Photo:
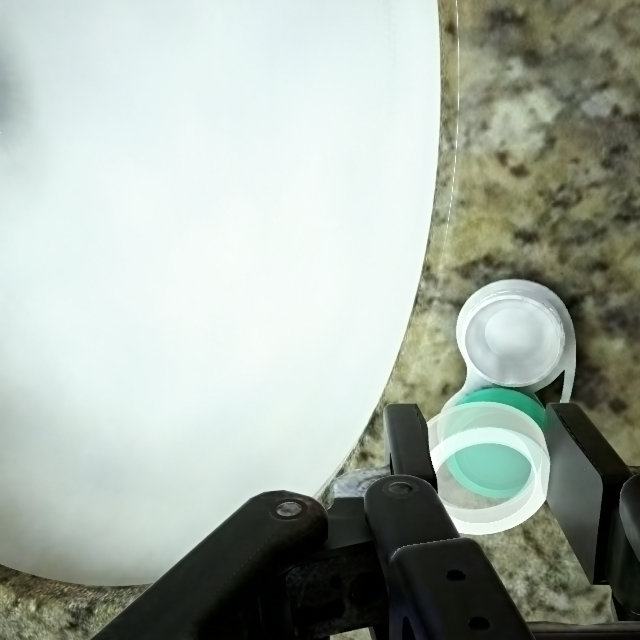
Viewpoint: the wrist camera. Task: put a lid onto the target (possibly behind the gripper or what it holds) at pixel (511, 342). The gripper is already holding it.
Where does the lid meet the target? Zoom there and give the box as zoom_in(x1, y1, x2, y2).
zoom_in(320, 260, 640, 580)
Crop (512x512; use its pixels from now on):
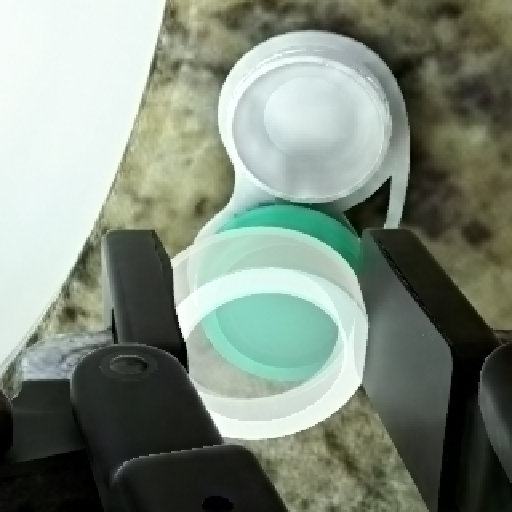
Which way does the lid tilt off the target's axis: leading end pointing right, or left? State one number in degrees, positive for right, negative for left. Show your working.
Leading end at (251, 318)
10 mm back along its center line: (263, 364)
If it were straight, that would be at (243, 356)
The difference has a component of 22.0 px right
At about 7.6 px/mm, that's 22.0 / 7.6 = 2.9 mm
Its back end leans asin(2.9 / 10) = 17° that way, so its leading end points left
Final answer: -17
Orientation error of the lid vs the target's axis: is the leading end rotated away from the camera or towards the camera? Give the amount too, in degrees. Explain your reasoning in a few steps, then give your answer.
Leading end at (251, 318)
10 mm back along its center line: (263, 364)
If it were straight, that would be at (243, 356)
The difference has a component of 5.1 px away from the camera
At about 6.29 px/mm, that's 5.1 / 6.29 = 0.8 mm
Its back end leans asin(0.8 / 10) = 5° that way, so its leading end points towards the camera
Final answer: towards, 5°
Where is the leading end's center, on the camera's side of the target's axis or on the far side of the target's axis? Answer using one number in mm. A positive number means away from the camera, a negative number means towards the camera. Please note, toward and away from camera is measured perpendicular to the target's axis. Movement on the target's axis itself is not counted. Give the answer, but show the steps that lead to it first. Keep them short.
Leading end at (251, 318), target at (306, 131)
Gap along the axis ≈ 42.3 mm
Pushed straight on, it lands at (277, 195)
Its miss has a component of 68.5 px away from the camera
Scale that way ≈ 5.34 px/mm
Offset = 68.5 / 5.34 = 12.8 mm
Final answer: +12.8
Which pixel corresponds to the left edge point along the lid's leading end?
(140, 312)
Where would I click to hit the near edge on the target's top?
(321, 56)
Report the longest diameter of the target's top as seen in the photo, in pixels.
165 px
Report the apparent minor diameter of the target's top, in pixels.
147 px
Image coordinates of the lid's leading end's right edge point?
(361, 325)
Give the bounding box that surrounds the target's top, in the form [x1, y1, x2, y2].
[225, 56, 389, 204]
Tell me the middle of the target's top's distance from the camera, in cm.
21.4 cm
